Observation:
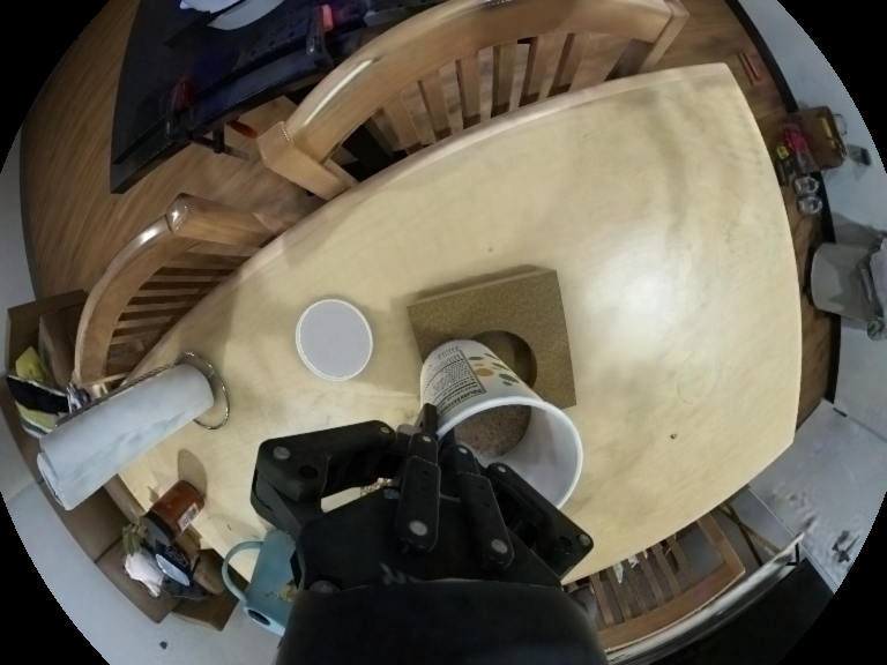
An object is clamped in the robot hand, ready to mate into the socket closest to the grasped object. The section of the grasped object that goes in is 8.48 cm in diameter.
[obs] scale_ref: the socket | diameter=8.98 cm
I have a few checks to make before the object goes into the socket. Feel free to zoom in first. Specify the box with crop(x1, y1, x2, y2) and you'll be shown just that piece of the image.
crop(260, 320, 560, 620)
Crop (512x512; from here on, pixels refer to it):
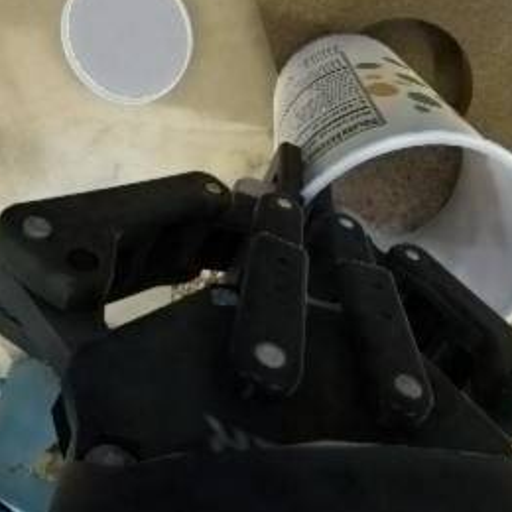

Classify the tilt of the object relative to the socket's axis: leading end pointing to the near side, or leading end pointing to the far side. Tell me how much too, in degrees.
5 deg to the far side

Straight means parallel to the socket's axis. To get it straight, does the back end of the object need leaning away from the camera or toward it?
Away from the camera

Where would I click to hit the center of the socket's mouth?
(401, 90)

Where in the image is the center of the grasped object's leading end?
(344, 103)

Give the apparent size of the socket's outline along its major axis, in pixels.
146

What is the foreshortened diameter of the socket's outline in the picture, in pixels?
137

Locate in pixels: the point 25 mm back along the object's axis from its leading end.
(350, 117)

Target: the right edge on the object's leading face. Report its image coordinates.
(414, 90)

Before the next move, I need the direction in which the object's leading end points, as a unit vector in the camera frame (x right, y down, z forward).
[-0.07, -0.15, 0.99]

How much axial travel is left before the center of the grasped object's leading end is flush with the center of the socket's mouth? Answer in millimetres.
Hard to tell from this far: probably 0 to 32 mm. A closer look would help.

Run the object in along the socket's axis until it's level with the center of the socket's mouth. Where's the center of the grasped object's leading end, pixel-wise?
(344, 99)
